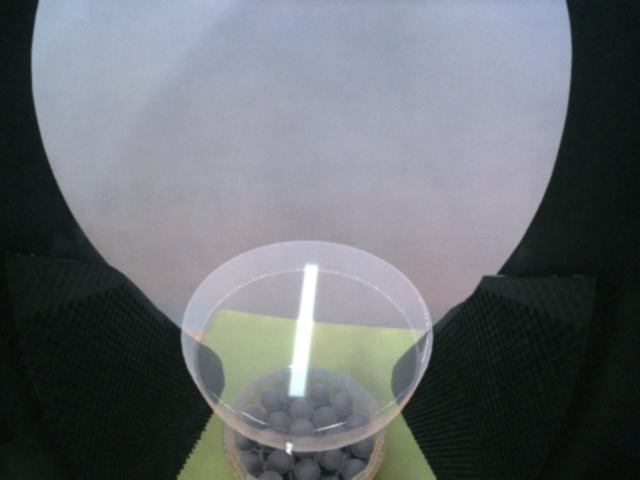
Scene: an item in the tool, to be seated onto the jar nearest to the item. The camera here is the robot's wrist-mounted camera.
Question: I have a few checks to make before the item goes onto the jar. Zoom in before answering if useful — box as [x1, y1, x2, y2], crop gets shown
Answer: [100, 160, 420, 480]
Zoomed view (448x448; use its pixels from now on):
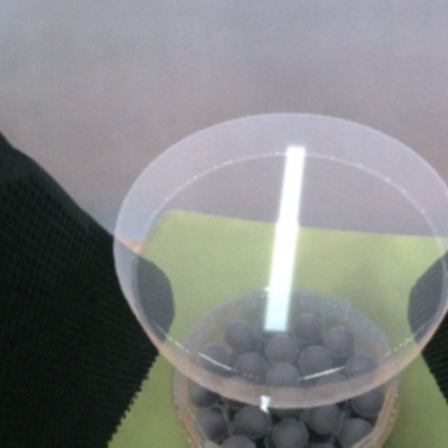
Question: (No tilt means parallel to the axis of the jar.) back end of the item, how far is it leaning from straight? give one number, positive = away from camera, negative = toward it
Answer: -6°
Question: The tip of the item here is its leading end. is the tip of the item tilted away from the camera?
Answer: yes
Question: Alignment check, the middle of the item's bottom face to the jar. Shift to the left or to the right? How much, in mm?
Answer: 0.1 mm left
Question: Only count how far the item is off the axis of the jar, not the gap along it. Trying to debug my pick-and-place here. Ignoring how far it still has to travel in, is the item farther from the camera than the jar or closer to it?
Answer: Farther
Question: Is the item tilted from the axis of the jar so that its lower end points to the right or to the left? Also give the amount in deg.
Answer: 1 degree right
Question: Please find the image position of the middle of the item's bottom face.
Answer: (289, 252)
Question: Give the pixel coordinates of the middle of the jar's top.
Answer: (286, 368)
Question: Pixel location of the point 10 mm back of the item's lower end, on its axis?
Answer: (289, 216)
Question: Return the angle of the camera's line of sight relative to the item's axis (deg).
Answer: 37
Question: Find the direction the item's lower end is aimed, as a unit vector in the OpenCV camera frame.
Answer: [-0.03, 0.84, 0.54]
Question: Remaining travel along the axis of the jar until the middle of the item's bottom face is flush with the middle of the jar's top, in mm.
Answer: 34.2 mm
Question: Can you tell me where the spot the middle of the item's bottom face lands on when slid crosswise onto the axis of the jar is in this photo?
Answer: (288, 280)
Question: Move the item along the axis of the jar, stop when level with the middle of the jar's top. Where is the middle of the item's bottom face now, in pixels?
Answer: (287, 344)
